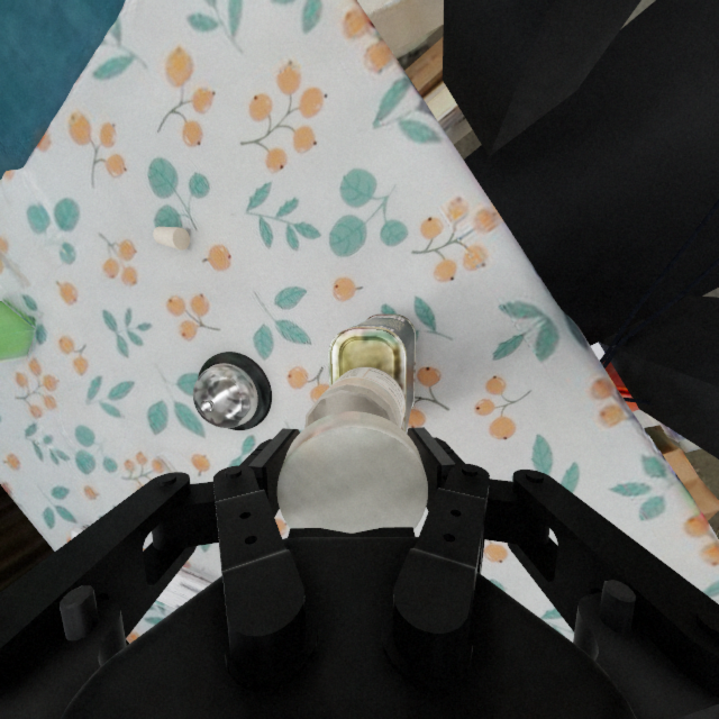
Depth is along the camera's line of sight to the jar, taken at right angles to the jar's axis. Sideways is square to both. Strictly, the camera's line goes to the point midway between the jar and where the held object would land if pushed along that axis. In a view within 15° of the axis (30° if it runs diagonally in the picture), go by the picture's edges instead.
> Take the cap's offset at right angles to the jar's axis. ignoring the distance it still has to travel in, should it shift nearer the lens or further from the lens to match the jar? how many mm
further from the lens, 6.6 mm
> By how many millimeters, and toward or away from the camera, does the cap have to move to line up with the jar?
6.6 mm away from the camera.
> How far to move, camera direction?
6.6 mm away from the camera.
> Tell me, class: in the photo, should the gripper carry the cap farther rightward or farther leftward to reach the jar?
It should carry it farther leftward.
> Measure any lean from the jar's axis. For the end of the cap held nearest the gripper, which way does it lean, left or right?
right
